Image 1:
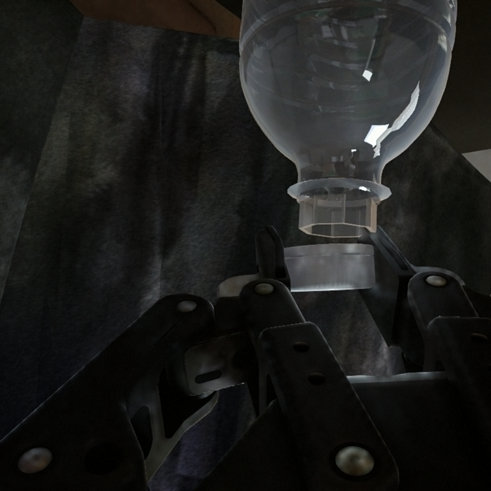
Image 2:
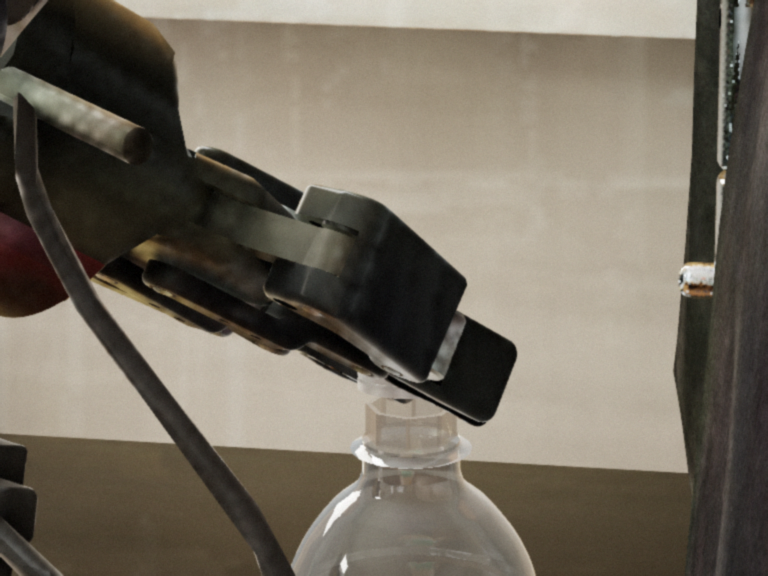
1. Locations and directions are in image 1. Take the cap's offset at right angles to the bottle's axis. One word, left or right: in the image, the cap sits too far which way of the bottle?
left
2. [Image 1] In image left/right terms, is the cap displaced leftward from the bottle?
Yes
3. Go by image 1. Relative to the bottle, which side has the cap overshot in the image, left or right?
Left
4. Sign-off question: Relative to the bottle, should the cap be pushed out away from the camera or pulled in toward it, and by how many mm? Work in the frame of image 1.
Out away from the camera, 3.1 mm
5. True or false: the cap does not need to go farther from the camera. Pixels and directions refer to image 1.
False
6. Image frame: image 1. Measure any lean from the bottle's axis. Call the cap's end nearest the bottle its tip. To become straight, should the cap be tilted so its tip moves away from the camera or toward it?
It should be tilted so its tip moves away from the camera.
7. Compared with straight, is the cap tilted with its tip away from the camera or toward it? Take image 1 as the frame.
It's tilted with its tip toward the camera.
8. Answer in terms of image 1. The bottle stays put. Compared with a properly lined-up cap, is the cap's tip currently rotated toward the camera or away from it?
The tip is rotated 4° toward the camera.
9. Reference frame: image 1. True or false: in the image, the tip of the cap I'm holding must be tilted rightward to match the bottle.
True
